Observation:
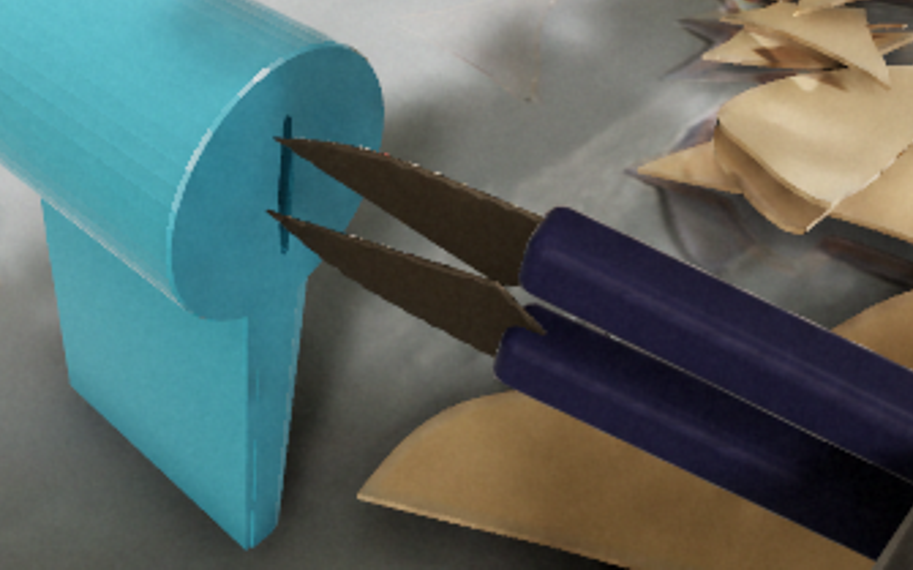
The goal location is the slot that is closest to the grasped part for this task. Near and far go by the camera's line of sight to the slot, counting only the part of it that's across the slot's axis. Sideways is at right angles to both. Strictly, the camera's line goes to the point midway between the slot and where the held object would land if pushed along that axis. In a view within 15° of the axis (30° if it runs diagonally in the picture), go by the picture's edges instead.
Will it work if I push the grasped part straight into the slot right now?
Not yet. Swing the grasped part's tail end 6° down in the image and 10° toward the camera, pivoting on its leading end. Move the grasped part 9 mm away from the camera. Then slide it straight in.
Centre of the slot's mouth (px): (285, 188)
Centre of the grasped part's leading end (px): (268, 174)
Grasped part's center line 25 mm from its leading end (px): (457, 264)
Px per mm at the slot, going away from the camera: 4.1
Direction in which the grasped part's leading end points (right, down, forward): [-0.82, -0.38, 0.43]
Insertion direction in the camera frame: [-0.69, -0.42, 0.59]
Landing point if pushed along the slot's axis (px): (255, 165)
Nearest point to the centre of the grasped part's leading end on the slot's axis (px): (299, 197)
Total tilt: 12°
